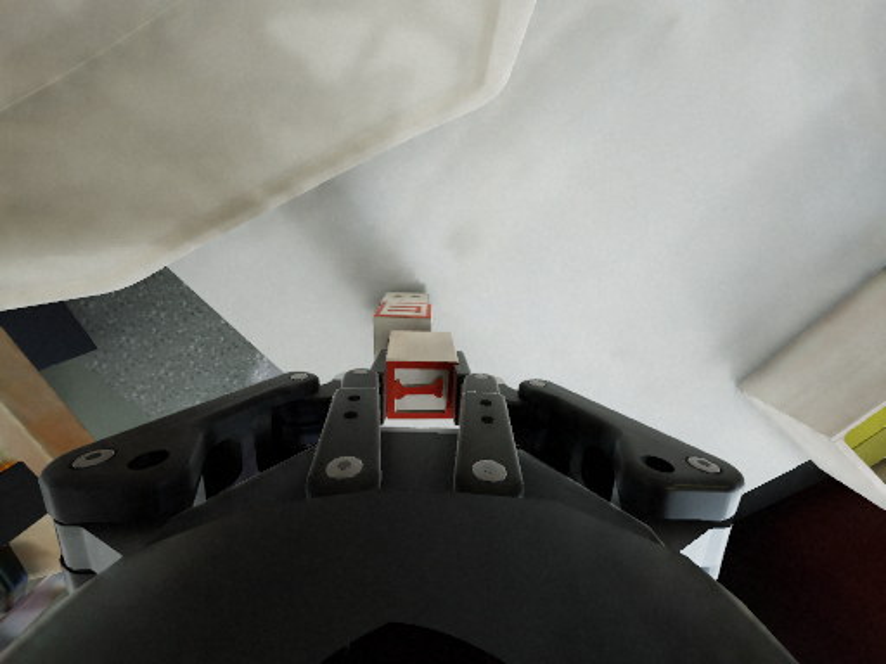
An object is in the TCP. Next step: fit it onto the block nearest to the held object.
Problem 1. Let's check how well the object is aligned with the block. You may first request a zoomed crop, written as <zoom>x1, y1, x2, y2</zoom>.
<zoom>310, 280, 510, 480</zoom>
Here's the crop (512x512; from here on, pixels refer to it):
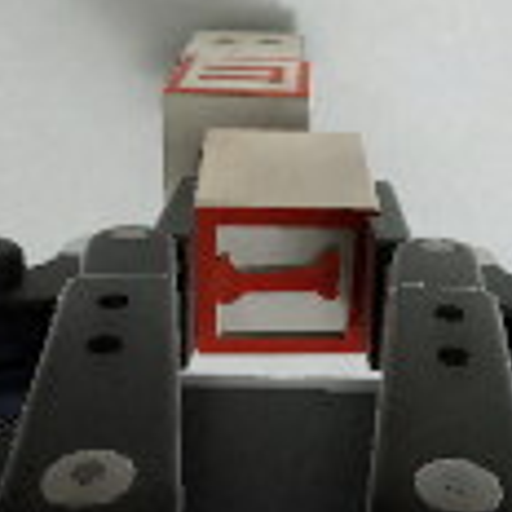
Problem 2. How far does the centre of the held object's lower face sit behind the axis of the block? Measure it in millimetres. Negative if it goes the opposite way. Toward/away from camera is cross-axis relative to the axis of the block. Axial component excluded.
3
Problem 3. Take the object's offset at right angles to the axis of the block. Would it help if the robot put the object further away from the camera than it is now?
No
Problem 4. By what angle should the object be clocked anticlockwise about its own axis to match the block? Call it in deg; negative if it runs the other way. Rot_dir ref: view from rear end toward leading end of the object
0.5
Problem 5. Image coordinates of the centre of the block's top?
(235, 163)
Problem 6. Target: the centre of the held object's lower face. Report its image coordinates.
(282, 196)
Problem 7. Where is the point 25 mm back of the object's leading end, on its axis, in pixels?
(284, 268)
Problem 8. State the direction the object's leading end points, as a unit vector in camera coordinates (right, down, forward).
[-0.08, -0.42, 0.90]
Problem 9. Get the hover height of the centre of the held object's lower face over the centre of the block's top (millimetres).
5 mm
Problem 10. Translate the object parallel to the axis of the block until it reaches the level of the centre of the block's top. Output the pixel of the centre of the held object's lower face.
(283, 186)
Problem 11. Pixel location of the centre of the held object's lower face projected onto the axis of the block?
(233, 172)
